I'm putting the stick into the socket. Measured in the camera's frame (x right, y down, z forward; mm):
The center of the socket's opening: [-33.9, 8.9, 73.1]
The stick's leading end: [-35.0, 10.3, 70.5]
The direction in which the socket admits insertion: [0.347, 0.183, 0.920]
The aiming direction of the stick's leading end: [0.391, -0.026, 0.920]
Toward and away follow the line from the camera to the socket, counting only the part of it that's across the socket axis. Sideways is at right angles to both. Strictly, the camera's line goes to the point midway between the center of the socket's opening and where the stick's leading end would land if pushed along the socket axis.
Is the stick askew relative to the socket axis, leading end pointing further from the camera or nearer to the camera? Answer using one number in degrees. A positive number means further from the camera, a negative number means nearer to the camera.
-2
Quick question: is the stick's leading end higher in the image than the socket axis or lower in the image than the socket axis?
Lower
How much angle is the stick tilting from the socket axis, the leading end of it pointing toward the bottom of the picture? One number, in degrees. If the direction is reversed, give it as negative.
-12
